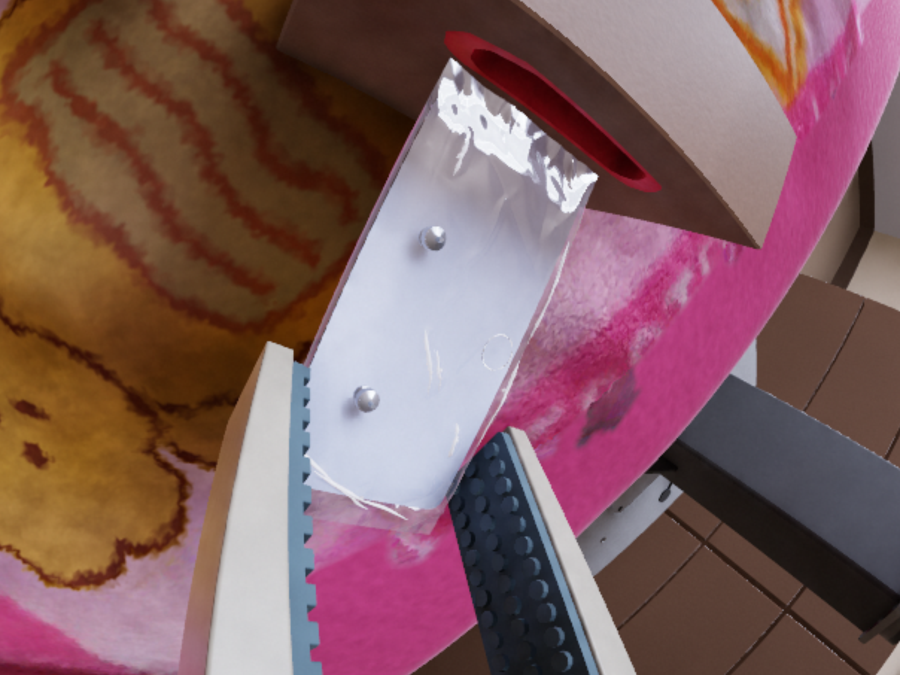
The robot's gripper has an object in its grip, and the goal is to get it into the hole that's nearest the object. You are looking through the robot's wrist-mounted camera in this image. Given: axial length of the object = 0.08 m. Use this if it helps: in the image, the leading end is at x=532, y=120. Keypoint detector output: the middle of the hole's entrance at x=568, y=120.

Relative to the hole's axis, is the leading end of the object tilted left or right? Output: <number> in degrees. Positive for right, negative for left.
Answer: -1

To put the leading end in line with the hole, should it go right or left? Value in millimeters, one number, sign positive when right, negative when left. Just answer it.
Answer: 5.6

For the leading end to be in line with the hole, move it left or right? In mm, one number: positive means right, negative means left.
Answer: 5.6

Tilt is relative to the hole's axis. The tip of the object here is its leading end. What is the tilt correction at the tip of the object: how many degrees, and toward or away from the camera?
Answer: 6° toward the camera

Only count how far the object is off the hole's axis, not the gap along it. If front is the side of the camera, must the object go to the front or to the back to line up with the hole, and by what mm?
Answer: To the front, 4.5 mm.

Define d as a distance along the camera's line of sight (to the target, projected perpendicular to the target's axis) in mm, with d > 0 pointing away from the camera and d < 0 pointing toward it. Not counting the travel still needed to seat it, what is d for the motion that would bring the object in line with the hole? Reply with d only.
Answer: -4.5
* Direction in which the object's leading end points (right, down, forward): [0.42, -0.90, -0.07]
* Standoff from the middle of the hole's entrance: 1.2 mm
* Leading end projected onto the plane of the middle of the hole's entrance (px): x=535, y=114
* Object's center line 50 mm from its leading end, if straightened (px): x=413, y=371
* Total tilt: 6°
